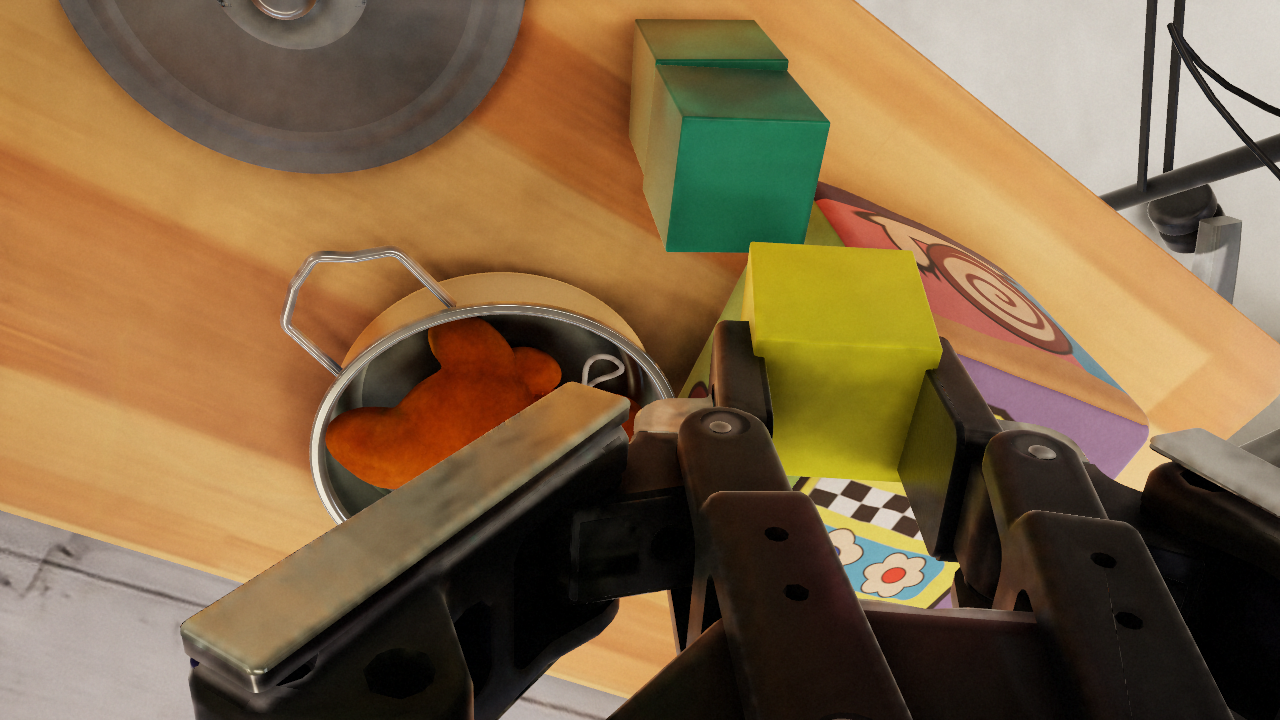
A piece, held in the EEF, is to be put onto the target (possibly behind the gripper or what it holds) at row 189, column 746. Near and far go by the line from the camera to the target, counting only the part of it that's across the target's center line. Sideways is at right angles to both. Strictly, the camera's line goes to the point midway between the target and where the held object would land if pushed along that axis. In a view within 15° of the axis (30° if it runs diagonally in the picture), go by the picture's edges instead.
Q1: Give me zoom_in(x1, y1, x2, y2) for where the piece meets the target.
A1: zoom_in(500, 0, 1040, 540)
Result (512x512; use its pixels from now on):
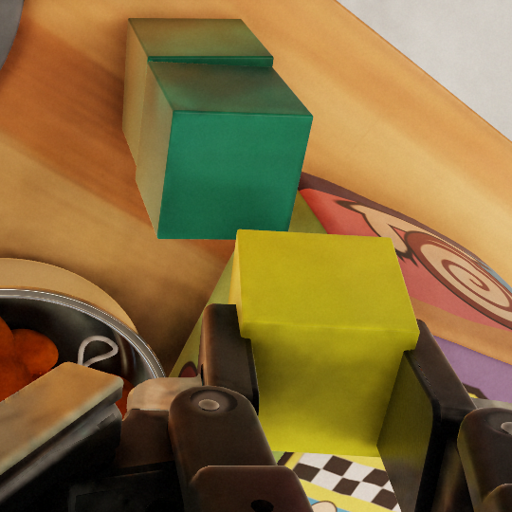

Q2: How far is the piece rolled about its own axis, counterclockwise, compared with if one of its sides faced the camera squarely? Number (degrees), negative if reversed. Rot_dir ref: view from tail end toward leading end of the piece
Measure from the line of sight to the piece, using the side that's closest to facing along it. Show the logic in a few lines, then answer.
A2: Across its leading end, its midline runs from [229, 292] to [376, 301]
Square to the camera, that would run from [230, 307] to [377, 285]
So it's rolled about 15° clockwise
=> -15

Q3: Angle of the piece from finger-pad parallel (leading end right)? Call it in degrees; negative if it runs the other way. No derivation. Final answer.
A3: 0

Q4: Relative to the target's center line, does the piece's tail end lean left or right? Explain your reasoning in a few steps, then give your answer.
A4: Leading end at [302, 296]
20 mm back along its center line: [312, 362]
If it were straight, that would be at [337, 357]
The difference has a component of 24.0 px left
At about 5.64 px/mm, that's 24.0 / 5.64 = 4.3 mm
Its tail end leans asin(4.3 / 20) = 12° that way, so its leading end points right
=> Left

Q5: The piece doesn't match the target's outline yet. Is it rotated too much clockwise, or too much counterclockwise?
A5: It's rotated too much counterclockwise.

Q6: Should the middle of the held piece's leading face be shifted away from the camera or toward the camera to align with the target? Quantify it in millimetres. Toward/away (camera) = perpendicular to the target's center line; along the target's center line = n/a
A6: 16.4 mm toward

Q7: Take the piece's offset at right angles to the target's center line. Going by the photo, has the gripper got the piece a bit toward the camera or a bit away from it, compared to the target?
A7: A bit away from the camera, 16.4 mm.

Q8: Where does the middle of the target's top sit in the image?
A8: [233, 179]

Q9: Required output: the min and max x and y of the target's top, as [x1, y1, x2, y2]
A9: [156, 110, 315, 241]

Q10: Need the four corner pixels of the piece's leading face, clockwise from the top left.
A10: [237, 228], [392, 237], [361, 358], [222, 349]

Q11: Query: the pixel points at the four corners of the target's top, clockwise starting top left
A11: [173, 110], [315, 115], [287, 241], [156, 240]

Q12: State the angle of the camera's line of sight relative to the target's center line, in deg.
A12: 30

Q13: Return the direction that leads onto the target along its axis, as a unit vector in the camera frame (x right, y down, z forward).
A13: [-0.16, -0.58, 0.80]

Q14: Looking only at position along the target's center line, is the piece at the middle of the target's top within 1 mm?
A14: No

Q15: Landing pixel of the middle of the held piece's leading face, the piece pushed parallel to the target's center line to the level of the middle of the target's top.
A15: [267, 235]
